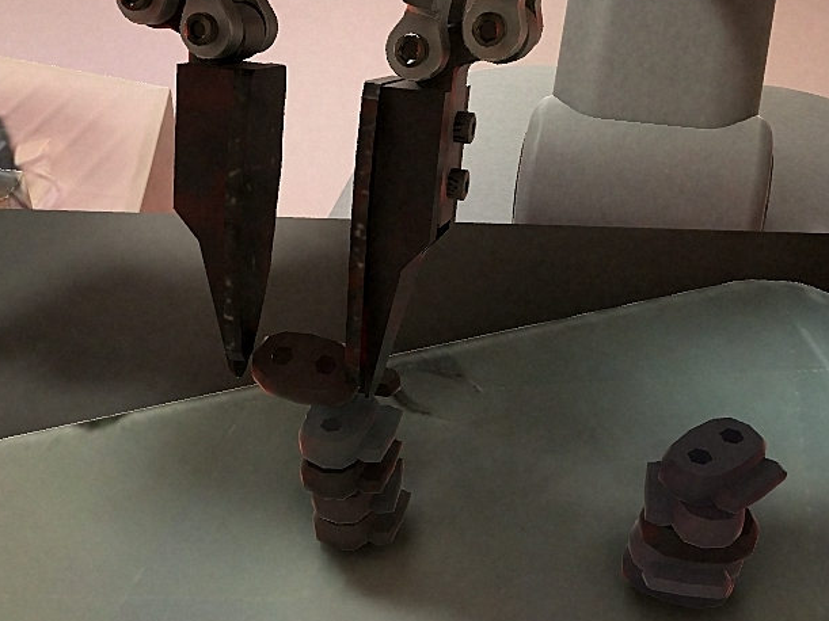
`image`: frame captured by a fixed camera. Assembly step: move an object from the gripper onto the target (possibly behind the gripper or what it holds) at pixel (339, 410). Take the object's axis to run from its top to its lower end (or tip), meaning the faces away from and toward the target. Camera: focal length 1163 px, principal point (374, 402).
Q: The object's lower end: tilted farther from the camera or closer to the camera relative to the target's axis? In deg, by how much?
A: farther, 23 degrees
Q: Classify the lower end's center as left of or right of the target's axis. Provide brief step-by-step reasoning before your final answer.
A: Lower end at (310, 377), target at (339, 410)
Gap along the axis ≈ 6.0 mm
Pushed straight on, it lands at (311, 400)
Its miss has a component of 27.3 px left
Scale that way ≈ 4.96 px/mm
Offset = 27.3 / 4.96 = 5.5 mm
Answer: left
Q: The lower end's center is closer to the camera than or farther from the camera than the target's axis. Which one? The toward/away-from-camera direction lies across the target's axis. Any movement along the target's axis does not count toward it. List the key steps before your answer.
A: Lower end at (310, 377), target at (339, 410)
Gap along the axis ≈ 6.0 mm
Pushed straight on, it lands at (311, 400)
Its miss has a component of 11.6 px farther from the camera
Scale that way ≈ 3.19 px/mm
Offset = 11.6 / 3.19 = 3.6 mm
Answer: farther
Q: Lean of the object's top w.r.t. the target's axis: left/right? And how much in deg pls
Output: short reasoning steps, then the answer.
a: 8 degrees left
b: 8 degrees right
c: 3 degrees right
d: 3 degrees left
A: Lower end at (310, 377)
10 mm back along its center line: (301, 353)
If it were straight, that would be at (307, 337)
The difference has a component of 7.2 px left
At about 5.18 px/mm, that's 7.2 / 5.18 = 1.4 mm
Its top leans asin(1.4 / 10) = 8° that way, so its lower end points right
Answer: a
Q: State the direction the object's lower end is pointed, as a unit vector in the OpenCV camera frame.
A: [0.13, 0.45, 0.88]
